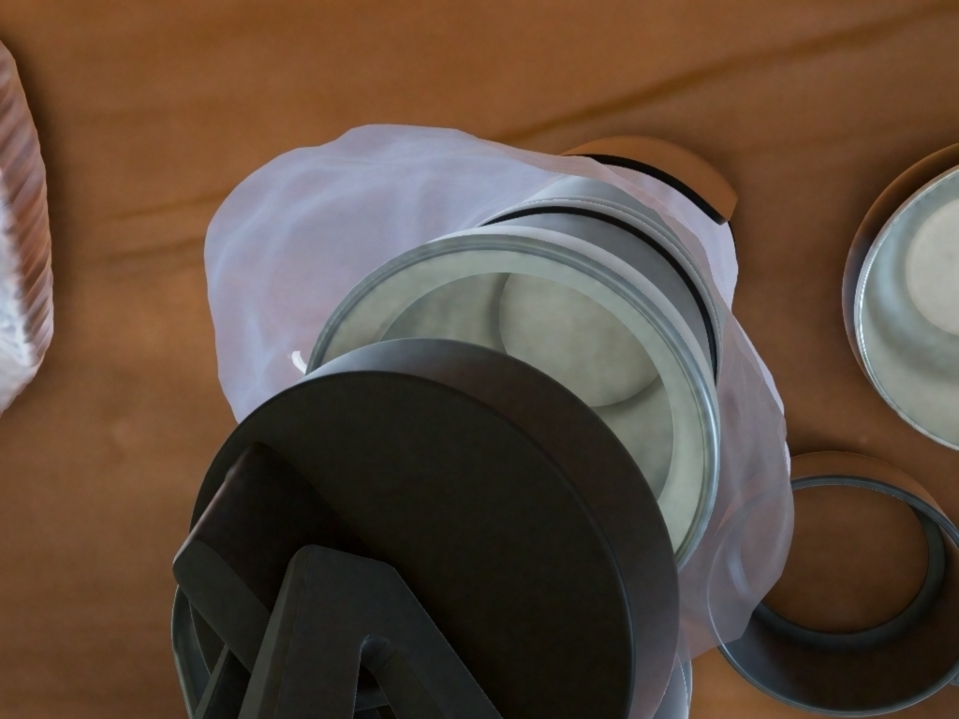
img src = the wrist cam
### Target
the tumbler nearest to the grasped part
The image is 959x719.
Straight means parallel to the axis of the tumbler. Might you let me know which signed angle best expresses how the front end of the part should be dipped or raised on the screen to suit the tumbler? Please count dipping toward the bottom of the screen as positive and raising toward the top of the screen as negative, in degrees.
-6°

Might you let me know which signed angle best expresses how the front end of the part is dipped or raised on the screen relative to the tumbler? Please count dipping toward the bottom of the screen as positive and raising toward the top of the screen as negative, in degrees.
+6°

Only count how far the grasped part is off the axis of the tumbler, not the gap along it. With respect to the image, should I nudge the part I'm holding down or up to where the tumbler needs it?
up

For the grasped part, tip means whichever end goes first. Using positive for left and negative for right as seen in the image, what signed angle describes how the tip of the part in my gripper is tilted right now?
-8°

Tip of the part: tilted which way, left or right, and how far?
8° to the right

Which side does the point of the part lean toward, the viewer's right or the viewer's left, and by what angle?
The viewer's right, 8°

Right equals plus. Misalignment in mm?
-5.2 mm

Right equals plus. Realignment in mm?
5.2 mm
